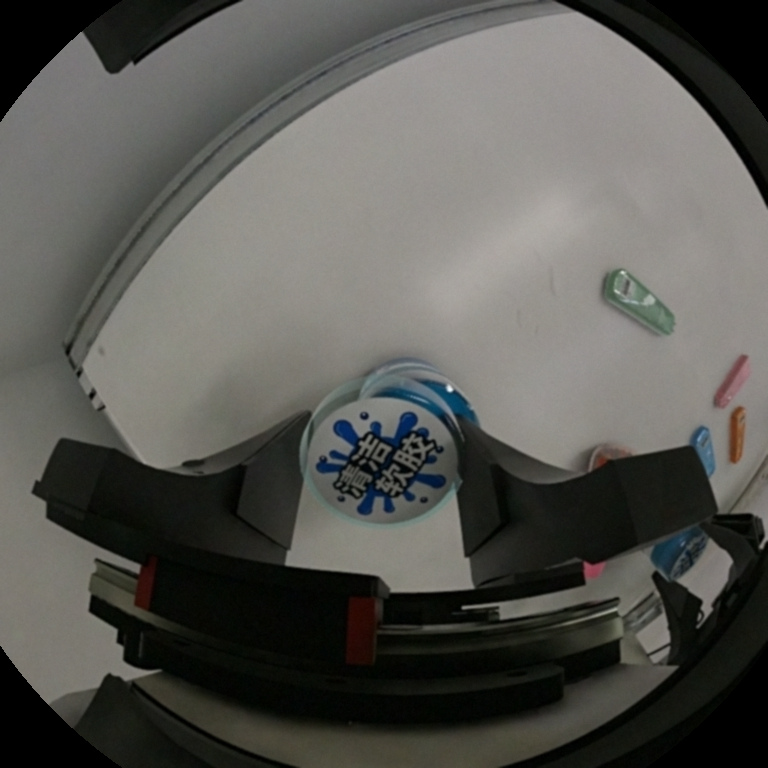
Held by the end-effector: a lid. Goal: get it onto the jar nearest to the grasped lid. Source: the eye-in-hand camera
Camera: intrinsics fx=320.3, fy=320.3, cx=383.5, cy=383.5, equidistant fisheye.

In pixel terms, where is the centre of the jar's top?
(417, 446)
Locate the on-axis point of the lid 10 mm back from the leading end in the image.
(382, 460)
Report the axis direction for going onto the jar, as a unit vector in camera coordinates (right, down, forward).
[-0.01, -0.22, 0.98]
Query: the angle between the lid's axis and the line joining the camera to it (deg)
29
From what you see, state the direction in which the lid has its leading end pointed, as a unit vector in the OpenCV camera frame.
[0.02, -0.30, 0.95]
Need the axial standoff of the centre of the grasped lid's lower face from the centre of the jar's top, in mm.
12.1
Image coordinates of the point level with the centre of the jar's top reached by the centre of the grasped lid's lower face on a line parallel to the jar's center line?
(383, 438)
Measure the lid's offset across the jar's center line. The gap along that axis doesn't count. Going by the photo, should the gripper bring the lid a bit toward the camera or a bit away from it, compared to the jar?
A bit away from the camera, 6.6 mm.
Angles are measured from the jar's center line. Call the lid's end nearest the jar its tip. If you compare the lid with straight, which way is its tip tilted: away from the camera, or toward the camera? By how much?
Toward the camera, 5 degrees
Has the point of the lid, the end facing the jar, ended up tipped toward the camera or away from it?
Toward the camera
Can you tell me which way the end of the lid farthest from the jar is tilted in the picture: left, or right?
Left
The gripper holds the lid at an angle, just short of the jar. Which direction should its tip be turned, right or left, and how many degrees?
Left, 2 degrees
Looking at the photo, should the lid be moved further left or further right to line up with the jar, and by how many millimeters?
Further right, 15.3 mm
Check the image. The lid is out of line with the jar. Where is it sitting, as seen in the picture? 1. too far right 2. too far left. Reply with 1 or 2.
2
